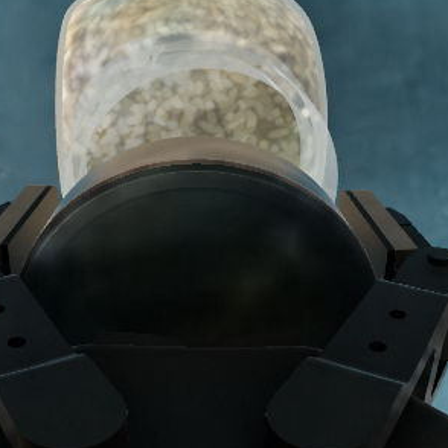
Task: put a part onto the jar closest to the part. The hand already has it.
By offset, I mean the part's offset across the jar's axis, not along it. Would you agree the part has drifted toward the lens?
No

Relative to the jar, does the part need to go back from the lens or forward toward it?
Forward toward the lens, 14 mm.

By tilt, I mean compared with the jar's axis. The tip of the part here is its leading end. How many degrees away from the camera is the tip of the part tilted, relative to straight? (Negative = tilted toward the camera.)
7.3°

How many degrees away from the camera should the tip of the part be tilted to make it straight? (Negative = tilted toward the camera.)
-7.3°

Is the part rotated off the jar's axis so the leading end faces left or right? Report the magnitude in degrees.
3.8° right

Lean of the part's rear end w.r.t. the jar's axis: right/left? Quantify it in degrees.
3.8° left

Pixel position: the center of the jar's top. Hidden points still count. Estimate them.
(204, 191)

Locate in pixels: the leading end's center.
(197, 294)

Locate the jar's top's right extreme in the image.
(338, 161)

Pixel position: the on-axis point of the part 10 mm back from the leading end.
(197, 317)

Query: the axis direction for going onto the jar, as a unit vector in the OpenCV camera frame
[-0.14, -0.23, 0.96]

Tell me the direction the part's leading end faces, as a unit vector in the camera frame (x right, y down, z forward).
[-0.05, -0.12, 0.99]

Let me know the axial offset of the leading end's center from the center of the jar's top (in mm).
17

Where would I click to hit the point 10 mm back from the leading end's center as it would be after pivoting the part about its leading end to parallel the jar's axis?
(202, 322)

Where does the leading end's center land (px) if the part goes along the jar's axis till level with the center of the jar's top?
(190, 254)
